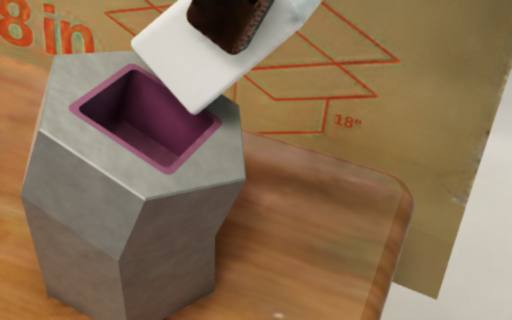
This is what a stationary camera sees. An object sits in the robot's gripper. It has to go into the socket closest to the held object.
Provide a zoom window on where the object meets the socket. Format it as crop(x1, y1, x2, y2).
crop(30, 0, 300, 270)
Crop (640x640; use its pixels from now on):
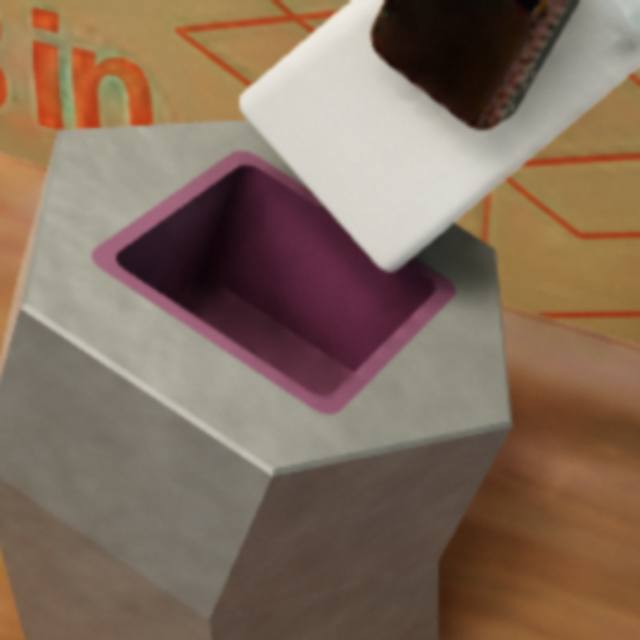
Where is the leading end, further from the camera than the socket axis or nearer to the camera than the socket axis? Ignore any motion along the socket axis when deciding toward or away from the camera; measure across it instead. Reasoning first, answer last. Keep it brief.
Leading end at (361, 142), socket at (283, 273)
Gap along the axis ≈ 10.5 mm
Pushed straight in, it lands at (340, 192)
Its miss has a component of 96.1 px further from the camera
Scale that way ≈ 3.83 px/mm
Offset = 96.1 / 3.83 = 25.1 mm
=> Further
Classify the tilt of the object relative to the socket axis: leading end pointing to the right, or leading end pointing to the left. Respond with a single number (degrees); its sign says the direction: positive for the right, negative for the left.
-22
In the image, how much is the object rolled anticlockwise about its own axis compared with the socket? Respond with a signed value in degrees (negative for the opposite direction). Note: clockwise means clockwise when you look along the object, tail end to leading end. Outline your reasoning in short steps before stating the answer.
Across its leading end, its midline runs from (286, 56) to (433, 225)
Matched to the socket, that would run from (290, 53) to (430, 229)
So it's rolled about 4° anticlockwise
=> 4
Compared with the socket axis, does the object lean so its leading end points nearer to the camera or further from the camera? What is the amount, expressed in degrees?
Further, 10°
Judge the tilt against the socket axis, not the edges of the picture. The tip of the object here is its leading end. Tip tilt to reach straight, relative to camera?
10° toward the camera.
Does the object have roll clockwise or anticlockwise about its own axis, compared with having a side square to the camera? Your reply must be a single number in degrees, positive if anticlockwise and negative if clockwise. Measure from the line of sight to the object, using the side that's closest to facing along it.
4
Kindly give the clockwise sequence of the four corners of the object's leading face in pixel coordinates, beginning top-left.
(229, 104), (337, 12), (477, 174), (386, 281)
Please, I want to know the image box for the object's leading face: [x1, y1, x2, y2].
[229, 12, 477, 281]
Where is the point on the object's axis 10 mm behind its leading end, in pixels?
(400, 110)
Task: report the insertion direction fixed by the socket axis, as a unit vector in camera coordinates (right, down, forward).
[-0.38, 0.69, 0.61]
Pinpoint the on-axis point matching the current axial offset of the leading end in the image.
(304, 220)
